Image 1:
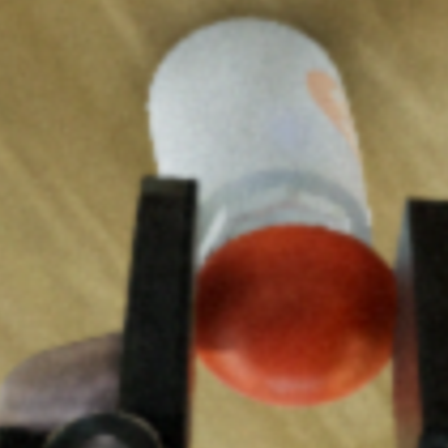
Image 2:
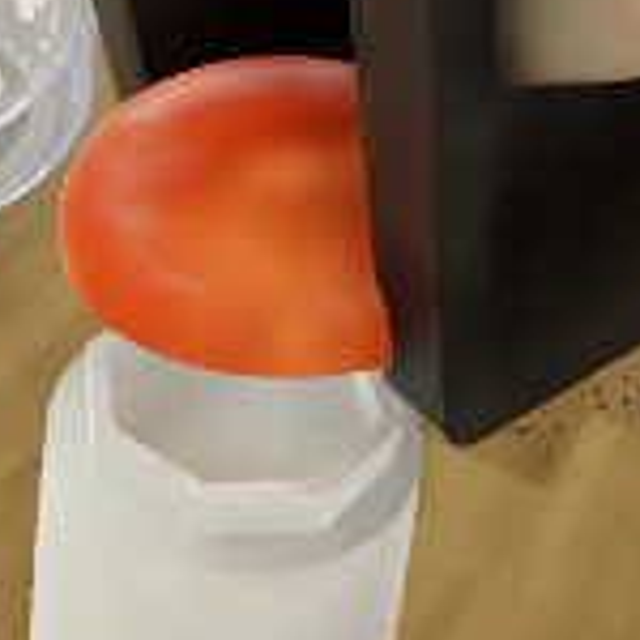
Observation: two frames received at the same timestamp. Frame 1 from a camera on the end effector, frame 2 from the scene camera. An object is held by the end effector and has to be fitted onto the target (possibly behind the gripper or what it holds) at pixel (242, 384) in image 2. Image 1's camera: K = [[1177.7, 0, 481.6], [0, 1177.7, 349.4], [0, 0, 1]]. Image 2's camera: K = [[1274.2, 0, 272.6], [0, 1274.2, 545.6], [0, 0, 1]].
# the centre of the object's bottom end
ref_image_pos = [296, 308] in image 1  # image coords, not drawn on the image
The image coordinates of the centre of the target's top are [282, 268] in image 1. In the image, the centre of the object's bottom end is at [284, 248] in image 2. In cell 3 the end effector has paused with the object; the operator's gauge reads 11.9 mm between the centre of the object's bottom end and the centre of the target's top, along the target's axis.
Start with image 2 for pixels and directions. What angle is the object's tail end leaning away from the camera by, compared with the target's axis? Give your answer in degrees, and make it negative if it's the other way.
4.4
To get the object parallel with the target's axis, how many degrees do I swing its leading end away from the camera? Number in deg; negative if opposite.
4.4
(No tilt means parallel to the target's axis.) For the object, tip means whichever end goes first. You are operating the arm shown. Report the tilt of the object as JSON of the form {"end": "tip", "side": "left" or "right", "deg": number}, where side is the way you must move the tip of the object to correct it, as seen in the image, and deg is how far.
{"end": "tip", "side": "left", "deg": 5.7}
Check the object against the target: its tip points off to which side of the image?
Right
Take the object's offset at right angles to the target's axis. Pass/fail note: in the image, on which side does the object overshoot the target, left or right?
Right
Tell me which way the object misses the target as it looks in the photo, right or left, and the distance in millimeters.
Right, 1.6 millimeters
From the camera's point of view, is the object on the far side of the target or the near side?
The far side
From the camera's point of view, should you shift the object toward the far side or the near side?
The near side
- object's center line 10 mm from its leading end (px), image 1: [297, 356]
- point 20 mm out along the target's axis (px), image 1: [301, 355]
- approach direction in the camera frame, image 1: [-0.25, -0.64, 0.73]
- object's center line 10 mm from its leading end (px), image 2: [287, 105]
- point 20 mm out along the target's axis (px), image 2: [272, 142]
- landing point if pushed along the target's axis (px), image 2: [265, 380]
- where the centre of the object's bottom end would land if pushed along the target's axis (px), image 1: [286, 258]
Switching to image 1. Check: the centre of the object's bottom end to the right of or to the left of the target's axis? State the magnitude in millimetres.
right, 0.8 mm
